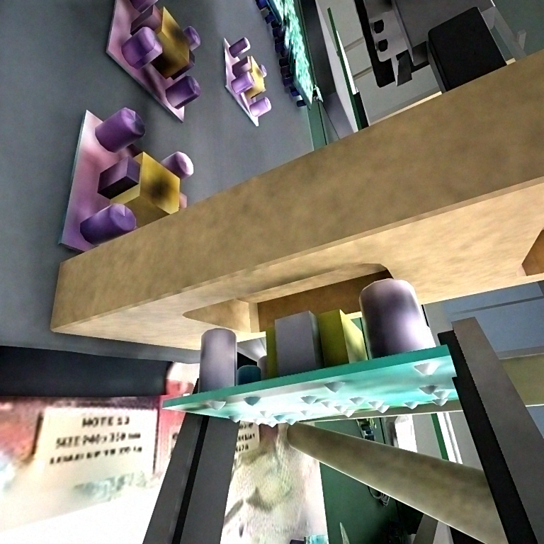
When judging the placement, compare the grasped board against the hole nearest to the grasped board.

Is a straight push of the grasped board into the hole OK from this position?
Not yet. Tilt the grasped board's tail end 10° away from the camera, pivoting on its leading end. Shift the grasped board 4.1 mm left and 5.1 mm away from the camera. Then slide it straight in.
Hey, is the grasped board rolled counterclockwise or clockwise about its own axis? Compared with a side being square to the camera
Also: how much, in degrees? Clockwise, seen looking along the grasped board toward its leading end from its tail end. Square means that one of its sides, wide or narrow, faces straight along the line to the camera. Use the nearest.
19° counterclockwise
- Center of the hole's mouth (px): (297, 307)
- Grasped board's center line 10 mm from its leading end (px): (323, 372)
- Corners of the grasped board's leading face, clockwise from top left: (192, 331), (408, 269), (430, 329), (266, 364)
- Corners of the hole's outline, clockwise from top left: (172, 314), (382, 257), (407, 301), (252, 334)
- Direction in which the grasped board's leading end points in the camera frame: [-0.06, -0.85, 0.53]
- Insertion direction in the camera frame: [-0.10, -0.92, 0.37]
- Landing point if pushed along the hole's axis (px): (312, 300)
